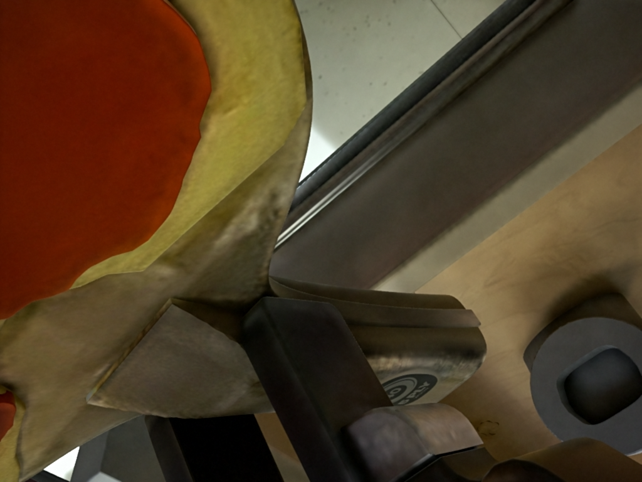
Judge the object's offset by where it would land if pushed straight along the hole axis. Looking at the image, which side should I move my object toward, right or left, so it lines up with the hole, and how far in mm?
Right, 11.4 mm
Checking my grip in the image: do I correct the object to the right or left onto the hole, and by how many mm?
Right, 11.4 mm
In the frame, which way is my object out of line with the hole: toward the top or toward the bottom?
top
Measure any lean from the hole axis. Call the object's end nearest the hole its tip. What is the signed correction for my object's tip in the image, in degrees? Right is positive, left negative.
-4°
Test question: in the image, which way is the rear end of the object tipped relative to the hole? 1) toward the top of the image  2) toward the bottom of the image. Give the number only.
2
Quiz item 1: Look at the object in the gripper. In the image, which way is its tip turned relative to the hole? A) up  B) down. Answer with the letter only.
A
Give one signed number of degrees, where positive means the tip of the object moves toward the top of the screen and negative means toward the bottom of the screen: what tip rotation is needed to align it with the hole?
-3
